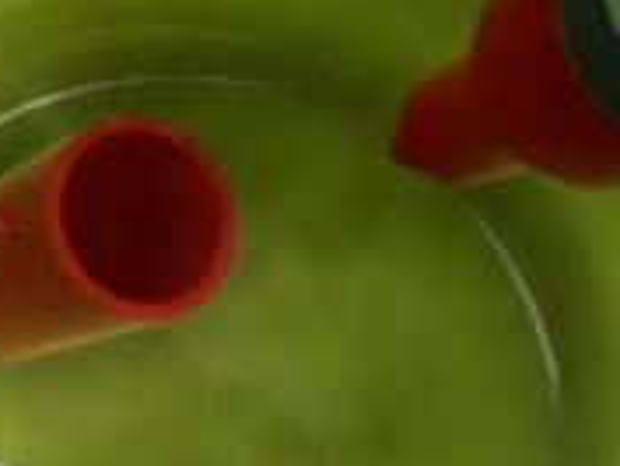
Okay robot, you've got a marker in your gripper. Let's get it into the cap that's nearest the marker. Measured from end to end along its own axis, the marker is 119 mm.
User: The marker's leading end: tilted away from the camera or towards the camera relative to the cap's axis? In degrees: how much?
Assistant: 2.6° away
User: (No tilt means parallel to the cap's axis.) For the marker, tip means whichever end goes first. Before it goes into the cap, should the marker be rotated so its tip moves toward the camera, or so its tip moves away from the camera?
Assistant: It should be rotated so its tip moves toward the camera.
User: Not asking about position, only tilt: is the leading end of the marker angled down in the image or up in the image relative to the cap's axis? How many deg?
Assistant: 1.9° down
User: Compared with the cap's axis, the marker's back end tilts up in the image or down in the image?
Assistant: up
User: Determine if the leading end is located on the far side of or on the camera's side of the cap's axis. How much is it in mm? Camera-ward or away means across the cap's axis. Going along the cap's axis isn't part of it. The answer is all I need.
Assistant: 1.3 mm to the far side
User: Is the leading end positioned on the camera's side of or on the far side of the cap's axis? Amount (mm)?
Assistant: 1.3 mm to the far side
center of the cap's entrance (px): x=143, y=216
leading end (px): x=395, y=154
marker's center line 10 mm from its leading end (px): x=491, y=112
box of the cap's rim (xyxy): [62, 130, 222, 304]
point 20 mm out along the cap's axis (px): x=278, y=158
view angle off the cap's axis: 31.6°
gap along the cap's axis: 30.0 mm
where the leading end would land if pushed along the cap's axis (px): x=168, y=241
